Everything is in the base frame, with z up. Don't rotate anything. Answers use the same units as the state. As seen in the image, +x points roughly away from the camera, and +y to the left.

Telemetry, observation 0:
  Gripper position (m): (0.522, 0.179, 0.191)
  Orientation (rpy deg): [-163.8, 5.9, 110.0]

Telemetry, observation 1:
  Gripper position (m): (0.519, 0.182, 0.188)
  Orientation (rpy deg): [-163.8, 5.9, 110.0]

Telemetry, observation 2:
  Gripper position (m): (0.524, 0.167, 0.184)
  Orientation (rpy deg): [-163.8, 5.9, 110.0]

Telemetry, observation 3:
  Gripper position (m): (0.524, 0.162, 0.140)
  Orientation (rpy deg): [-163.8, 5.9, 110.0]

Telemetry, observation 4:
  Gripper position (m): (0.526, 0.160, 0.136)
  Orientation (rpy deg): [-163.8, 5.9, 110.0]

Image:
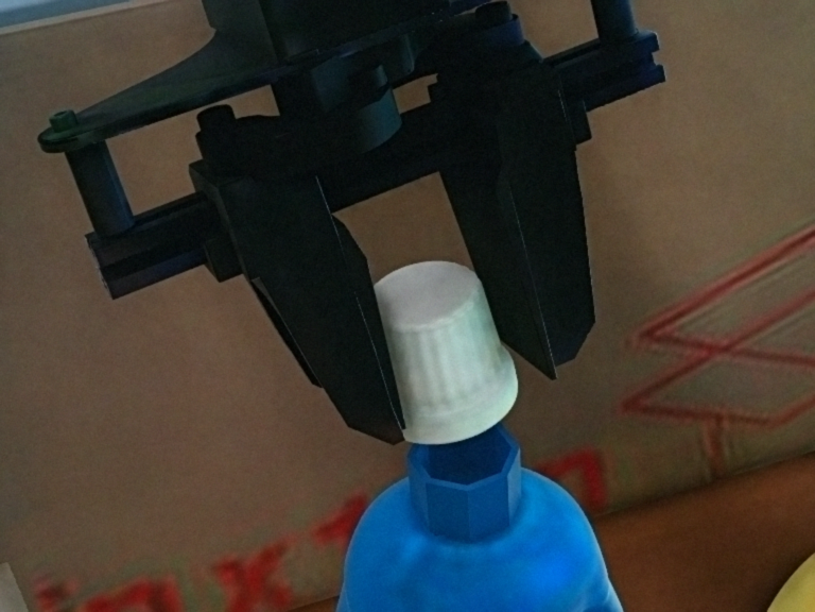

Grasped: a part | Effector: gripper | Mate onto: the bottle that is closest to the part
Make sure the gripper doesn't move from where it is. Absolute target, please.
(0.526, 0.160, 0.136)
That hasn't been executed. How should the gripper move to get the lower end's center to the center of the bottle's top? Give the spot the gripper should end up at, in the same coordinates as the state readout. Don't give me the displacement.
(0.524, 0.158, 0.125)
